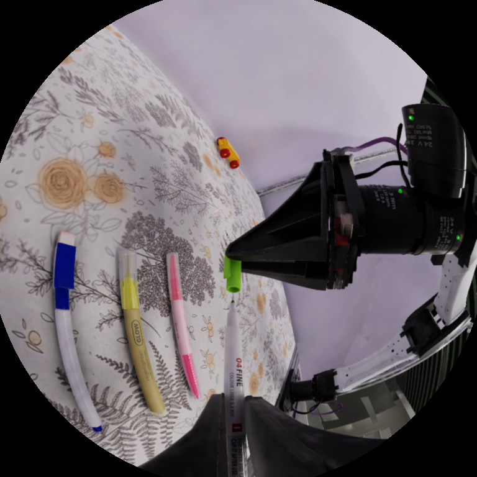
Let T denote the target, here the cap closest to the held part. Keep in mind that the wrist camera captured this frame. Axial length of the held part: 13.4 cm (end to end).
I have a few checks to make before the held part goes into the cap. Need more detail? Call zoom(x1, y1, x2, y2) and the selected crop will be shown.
zoom(180, 250, 280, 350)
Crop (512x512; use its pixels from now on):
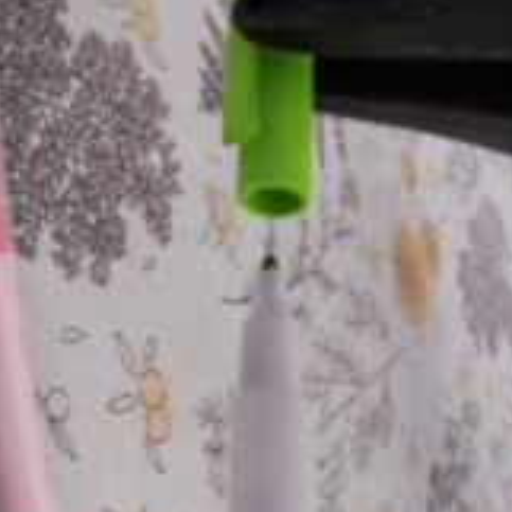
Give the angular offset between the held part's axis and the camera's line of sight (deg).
53
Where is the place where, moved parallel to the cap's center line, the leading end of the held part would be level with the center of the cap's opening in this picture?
(272,181)
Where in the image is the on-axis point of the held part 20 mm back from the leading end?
(270,382)
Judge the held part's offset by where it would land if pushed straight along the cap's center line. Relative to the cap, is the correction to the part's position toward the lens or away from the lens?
Away from the lens
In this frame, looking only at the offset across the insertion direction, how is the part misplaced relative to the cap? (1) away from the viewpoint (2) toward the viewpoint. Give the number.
2
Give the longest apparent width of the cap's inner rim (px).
57
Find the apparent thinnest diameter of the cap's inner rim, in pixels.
26
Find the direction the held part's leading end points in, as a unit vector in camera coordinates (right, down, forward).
[-0.02, -0.54, 0.84]
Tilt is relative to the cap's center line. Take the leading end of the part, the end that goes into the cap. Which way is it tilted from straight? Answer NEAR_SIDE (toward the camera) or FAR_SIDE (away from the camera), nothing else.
FAR_SIDE
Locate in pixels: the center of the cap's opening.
(273,201)
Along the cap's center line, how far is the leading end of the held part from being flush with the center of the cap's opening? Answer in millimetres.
11.4 mm
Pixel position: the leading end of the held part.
(270,254)
